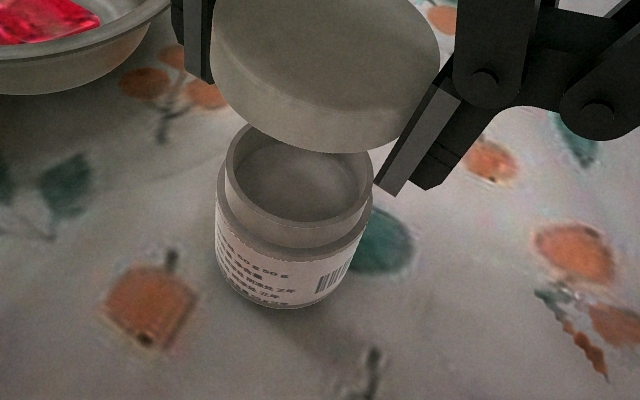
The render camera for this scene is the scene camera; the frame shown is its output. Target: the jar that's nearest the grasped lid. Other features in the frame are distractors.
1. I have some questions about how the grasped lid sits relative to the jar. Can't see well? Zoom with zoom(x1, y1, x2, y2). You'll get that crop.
zoom(130, 0, 490, 360)
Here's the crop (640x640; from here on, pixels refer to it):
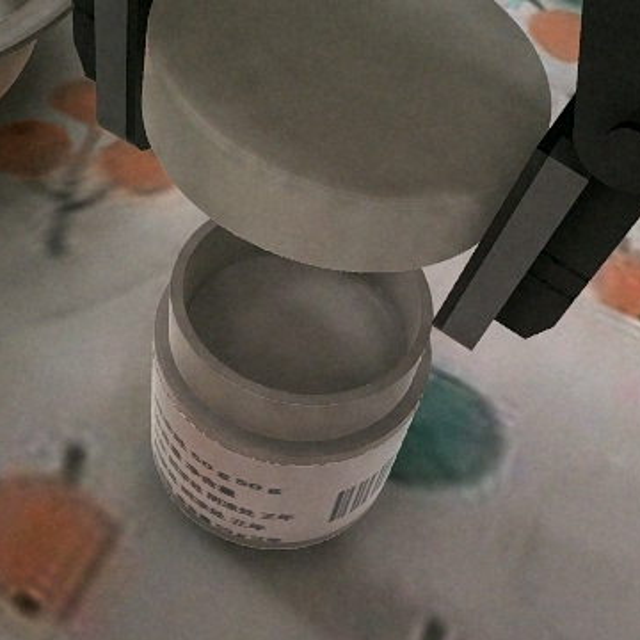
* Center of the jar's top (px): (304, 292)
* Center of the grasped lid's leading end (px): (336, 123)
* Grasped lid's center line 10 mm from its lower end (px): (354, 63)
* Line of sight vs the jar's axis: 39°
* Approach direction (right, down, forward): [-0.16, 0.57, 0.81]
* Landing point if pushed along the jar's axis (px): (301, 289)
